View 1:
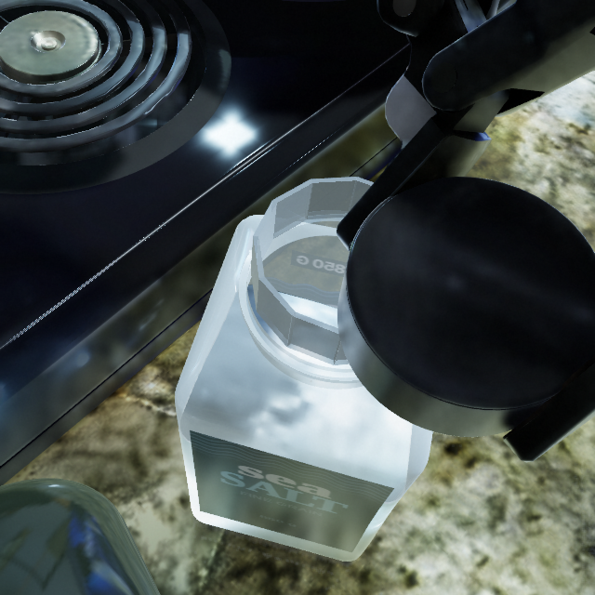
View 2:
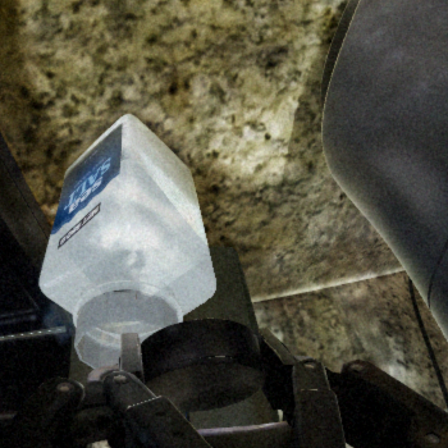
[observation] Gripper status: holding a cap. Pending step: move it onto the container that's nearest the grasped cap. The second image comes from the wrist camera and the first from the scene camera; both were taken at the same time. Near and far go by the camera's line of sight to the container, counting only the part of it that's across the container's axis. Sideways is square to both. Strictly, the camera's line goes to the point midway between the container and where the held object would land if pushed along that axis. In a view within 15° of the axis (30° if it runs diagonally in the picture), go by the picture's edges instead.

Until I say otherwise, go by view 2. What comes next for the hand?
Swing the cap's rear end 4.1 deg towards the camera, pivoting on its leading end. Move the cap 32.0 mm left and 3.7 mm away from the camera. Then push it straight on.
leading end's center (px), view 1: (455, 321)
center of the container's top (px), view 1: (350, 249)
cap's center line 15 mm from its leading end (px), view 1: (472, 289)
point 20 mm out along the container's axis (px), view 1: (364, 199)
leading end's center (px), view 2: (197, 352)
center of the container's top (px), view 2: (127, 351)
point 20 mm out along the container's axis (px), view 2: (127, 389)
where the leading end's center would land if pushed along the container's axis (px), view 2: (196, 342)
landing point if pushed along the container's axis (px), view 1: (449, 332)
